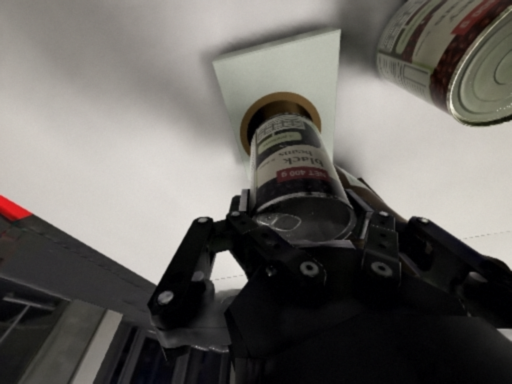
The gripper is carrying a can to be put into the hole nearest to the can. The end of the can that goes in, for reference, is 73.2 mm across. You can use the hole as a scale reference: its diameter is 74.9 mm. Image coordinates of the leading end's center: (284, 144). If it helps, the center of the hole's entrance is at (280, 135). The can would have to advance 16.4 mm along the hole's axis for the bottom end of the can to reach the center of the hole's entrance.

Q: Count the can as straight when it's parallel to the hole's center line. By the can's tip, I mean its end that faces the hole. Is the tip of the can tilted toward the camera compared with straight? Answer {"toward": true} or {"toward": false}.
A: {"toward": true}
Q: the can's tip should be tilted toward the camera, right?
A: no
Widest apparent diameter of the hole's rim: 68 px
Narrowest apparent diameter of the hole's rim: 61 px
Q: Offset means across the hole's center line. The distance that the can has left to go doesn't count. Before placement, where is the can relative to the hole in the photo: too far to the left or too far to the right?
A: It's too far to the right.
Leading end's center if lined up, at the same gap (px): (281, 142)
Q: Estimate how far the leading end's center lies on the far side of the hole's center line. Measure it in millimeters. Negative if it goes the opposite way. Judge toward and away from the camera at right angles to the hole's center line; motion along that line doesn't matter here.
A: 4
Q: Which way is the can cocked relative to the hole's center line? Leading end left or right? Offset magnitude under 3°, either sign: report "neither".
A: neither
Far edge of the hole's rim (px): (284, 162)
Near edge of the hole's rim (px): (274, 101)
